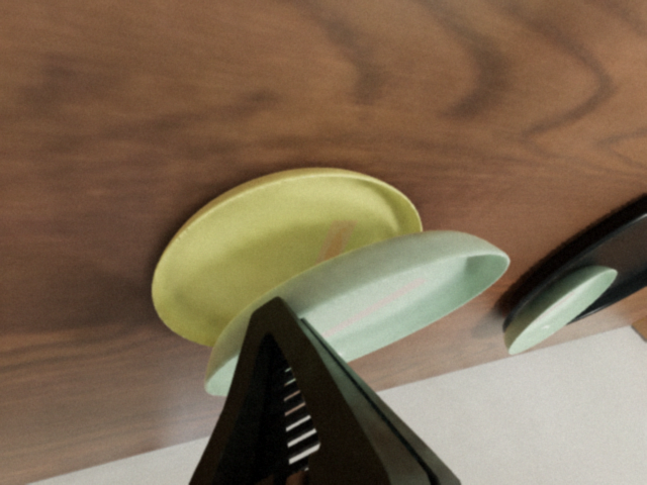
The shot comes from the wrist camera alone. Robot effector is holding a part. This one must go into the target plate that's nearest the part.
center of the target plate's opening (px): [300, 284]
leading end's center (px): [348, 303]
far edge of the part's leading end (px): [352, 328]
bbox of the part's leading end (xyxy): [220, 228, 466, 354]
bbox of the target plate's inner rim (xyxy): [156, 177, 420, 348]
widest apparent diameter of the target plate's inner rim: 274 px
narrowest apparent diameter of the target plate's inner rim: 155 px
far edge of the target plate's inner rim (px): [323, 333]
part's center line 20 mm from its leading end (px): [361, 332]
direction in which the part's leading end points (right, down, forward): [-0.36, -0.82, 0.45]
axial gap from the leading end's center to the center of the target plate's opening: 29 mm
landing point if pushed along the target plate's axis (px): [334, 269]

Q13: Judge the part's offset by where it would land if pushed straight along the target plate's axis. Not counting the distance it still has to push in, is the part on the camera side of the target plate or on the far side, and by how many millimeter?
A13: On the camera side, 3 mm.

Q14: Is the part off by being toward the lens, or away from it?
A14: Toward the lens, 3 mm.

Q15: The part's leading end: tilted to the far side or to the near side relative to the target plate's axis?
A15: near side

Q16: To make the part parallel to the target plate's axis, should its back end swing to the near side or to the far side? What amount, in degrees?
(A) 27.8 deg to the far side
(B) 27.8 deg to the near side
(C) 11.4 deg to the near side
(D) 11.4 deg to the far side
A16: C
